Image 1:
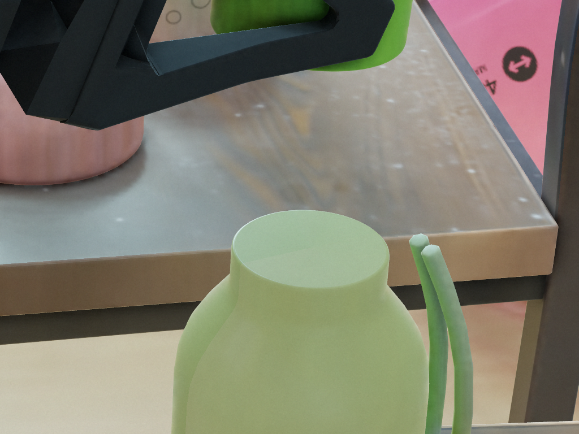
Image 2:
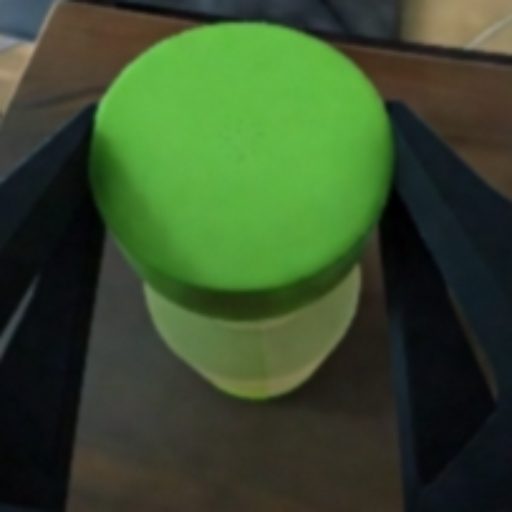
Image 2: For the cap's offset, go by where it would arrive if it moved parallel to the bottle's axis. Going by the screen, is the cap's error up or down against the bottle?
The error is down on the screen.
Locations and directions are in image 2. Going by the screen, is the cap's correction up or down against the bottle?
The correction is up on the screen.
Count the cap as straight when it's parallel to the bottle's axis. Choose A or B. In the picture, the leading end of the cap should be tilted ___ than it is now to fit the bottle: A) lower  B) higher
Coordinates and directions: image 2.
B
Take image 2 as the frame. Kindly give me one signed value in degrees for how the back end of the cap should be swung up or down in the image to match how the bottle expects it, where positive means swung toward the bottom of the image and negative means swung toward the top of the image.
+4°
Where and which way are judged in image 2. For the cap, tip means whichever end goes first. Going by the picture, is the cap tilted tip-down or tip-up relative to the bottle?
tip-down
